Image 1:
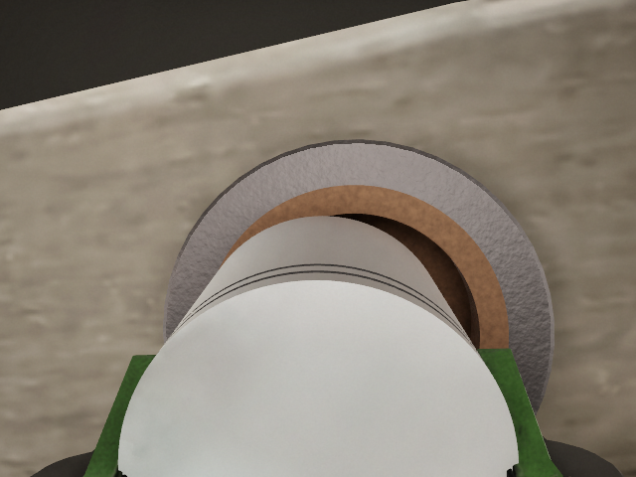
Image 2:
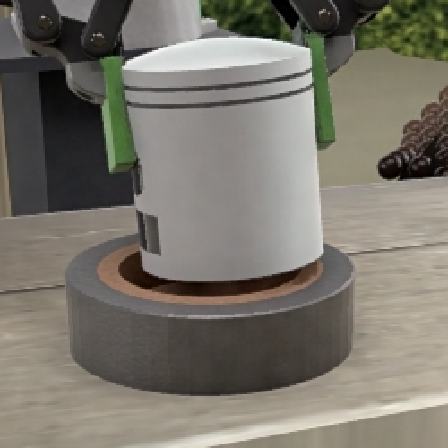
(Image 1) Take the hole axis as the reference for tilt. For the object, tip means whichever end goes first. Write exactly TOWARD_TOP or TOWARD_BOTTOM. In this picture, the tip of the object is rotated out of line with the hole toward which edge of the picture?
TOWARD_TOP
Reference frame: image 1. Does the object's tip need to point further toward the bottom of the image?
Yes
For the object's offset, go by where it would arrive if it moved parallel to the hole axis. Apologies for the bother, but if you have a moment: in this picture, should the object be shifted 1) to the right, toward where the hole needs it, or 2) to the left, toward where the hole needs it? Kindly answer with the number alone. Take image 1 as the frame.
1
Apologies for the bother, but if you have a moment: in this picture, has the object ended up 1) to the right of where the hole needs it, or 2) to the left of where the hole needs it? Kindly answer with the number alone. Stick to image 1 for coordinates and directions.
2
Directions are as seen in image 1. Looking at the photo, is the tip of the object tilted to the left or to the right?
To the left.
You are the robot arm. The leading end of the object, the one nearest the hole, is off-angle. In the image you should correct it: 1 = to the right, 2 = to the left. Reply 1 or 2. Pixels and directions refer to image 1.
1
